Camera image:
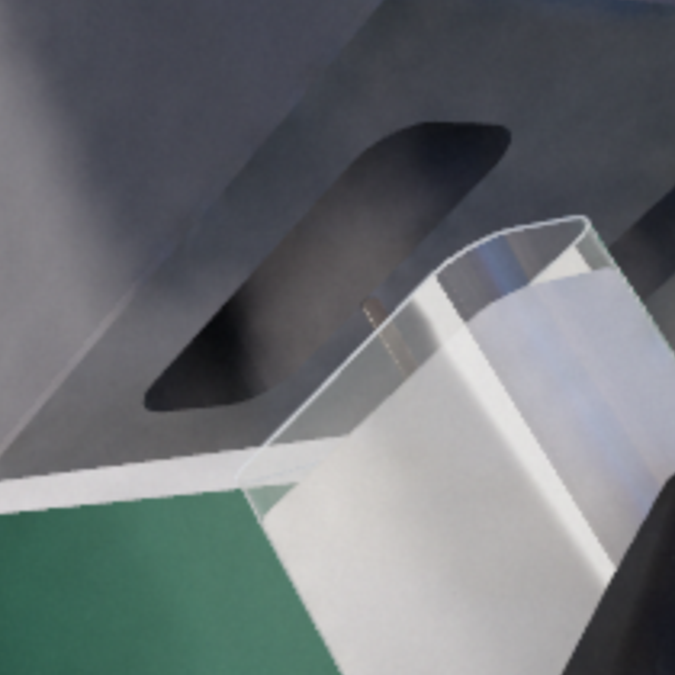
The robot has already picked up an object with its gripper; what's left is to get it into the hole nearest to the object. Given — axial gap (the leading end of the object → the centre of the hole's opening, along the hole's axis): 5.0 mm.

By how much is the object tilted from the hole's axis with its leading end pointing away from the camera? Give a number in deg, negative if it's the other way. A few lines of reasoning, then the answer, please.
Leading end at [368, 301]
30 mm back along its center line: [539, 589]
If it were straight, that would be at [536, 586]
The difference has a component of 5.7 px further from the camera
At about 2.51 px/mm, that's 5.7 / 2.51 = 2.3 mm
Its rear end leans asin(2.3 / 30) = 4° that way, so its leading end points nearer to the camera
Answer: -4
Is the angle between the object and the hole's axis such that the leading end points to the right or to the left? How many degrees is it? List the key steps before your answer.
Leading end at [368, 301]
30 mm back along its center line: [539, 589]
If it were straight, that would be at [536, 586]
The difference has a component of 1.5 px to the right
At about 11.88 px/mm, that's 1.5 / 11.88 = 0.1 mm
Its rear end leans asin(0.1 / 30) = 0° that way
Answer: 0°
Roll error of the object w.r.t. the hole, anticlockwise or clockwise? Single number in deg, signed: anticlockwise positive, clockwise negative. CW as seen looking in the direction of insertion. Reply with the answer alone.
7
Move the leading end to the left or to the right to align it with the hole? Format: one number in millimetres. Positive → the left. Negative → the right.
2.7
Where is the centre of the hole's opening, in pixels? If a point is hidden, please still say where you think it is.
[320, 277]
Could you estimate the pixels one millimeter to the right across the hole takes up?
10.8
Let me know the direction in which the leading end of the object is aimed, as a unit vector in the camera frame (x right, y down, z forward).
[-0.45, -0.83, 0.34]
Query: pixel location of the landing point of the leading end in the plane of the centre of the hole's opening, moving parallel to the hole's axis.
[343, 257]
